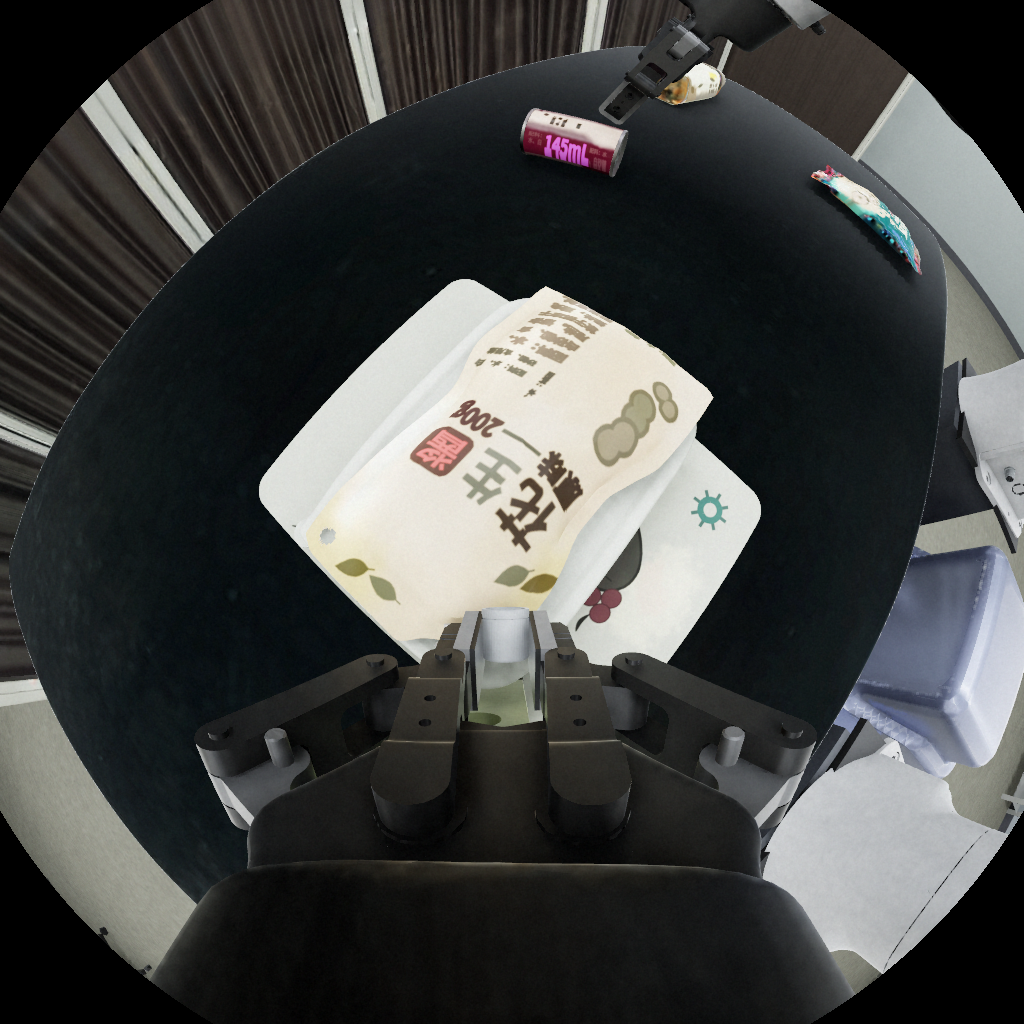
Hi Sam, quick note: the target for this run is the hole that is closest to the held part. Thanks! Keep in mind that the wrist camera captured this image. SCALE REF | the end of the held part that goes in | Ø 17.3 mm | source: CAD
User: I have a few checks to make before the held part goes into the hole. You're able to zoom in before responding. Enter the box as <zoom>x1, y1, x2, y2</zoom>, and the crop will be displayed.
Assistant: <zoom>410, 600, 590, 780</zoom>
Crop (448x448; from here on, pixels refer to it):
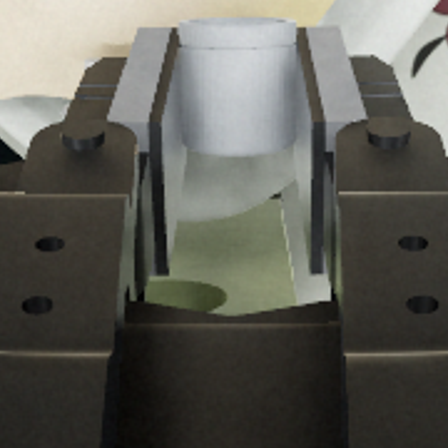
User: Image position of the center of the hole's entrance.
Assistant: [168, 297]
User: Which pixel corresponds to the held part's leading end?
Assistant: [239, 146]
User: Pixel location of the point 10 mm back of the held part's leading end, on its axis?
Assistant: [238, 80]
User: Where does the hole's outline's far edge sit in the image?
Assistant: [170, 279]
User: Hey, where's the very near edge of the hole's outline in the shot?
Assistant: [167, 316]
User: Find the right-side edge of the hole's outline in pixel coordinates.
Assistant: [227, 296]
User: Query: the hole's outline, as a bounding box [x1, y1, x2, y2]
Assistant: [110, 279, 227, 316]
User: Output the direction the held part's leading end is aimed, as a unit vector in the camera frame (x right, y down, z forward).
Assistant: [0.01, 0.99, -0.16]
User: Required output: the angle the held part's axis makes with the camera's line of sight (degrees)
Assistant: 79 degrees
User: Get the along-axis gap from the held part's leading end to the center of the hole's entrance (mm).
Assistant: 25.2 mm
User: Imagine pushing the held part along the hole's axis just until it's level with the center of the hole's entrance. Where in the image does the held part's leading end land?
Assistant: [241, 304]
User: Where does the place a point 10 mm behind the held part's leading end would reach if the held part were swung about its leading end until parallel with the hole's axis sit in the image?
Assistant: [238, 80]
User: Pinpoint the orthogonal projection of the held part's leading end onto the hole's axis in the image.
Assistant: [165, 142]
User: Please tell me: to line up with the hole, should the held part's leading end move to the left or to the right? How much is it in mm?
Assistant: Left, 11.0 mm
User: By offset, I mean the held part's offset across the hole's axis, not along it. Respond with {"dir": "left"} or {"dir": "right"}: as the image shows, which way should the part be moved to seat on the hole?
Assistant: {"dir": "left"}
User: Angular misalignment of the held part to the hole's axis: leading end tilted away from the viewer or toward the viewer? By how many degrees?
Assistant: Away, 1 degree
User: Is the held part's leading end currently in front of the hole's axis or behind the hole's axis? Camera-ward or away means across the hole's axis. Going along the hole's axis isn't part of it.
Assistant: In front
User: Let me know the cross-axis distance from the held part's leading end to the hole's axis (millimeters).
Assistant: 11.7 mm
